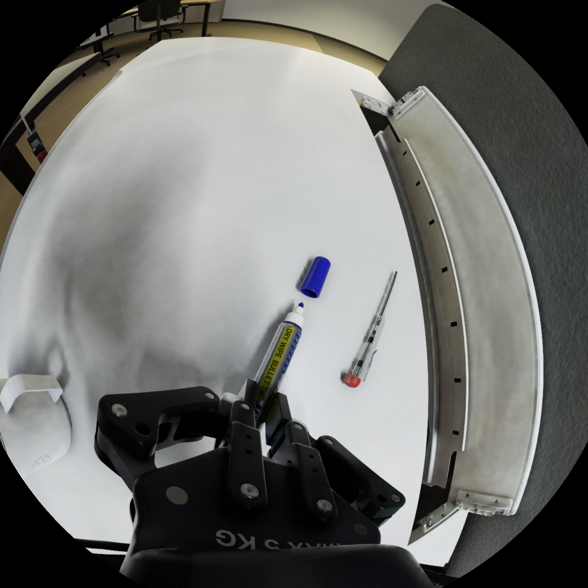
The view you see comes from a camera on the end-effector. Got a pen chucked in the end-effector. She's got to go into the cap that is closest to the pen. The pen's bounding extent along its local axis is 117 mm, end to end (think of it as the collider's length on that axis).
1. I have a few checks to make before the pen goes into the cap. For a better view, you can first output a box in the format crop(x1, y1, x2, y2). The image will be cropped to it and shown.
crop(250, 260, 350, 360)
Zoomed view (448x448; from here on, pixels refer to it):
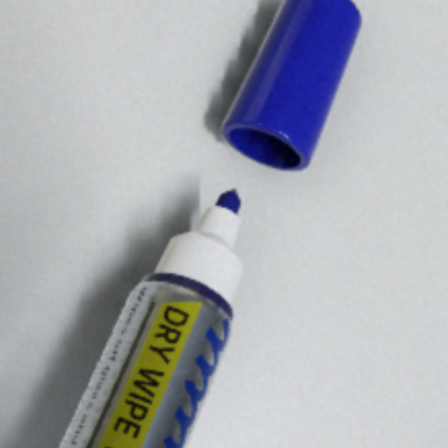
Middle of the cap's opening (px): x=264, y=148
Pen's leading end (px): x=235, y=187
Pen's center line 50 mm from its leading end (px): x=134, y=421
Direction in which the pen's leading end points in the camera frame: [0.36, -0.77, 0.53]
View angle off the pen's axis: 59 degrees
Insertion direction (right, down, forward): [0.39, -0.85, 0.34]
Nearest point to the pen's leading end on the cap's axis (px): x=241, y=201
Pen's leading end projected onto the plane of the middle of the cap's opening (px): x=259, y=133
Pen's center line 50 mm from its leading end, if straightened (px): x=127, y=430
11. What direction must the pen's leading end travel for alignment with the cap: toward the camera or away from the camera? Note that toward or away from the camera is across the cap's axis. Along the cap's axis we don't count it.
Away
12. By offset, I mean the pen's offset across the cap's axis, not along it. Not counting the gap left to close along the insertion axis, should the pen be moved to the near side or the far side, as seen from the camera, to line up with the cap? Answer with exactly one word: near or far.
far
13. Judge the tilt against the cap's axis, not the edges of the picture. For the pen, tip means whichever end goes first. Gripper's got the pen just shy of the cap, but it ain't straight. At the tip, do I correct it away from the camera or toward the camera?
Toward
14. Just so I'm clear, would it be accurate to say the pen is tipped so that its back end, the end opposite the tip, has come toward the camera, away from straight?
Yes
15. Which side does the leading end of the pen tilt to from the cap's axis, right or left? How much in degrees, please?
Left, 1 degree
